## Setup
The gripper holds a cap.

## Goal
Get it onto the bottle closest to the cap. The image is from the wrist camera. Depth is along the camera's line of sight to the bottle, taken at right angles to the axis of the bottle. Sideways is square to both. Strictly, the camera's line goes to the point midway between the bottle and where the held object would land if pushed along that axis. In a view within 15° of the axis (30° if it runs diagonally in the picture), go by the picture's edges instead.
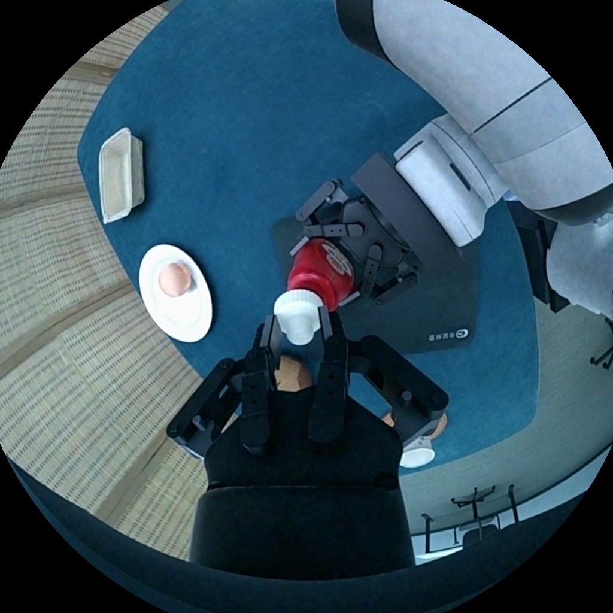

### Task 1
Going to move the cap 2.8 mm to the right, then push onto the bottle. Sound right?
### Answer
No. Tilt the cap's tail end 23° to the left and 9° toward the viewer, pivoting on its leading end. Then make that move, and slide it straight on.
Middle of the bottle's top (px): [306, 302]
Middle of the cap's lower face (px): [298, 308]
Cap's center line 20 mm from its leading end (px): [299, 327]
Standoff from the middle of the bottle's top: 13.0 mm
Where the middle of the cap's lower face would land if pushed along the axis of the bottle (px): [302, 302]
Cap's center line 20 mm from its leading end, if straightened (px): [291, 319]
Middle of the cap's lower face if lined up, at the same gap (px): [303, 308]
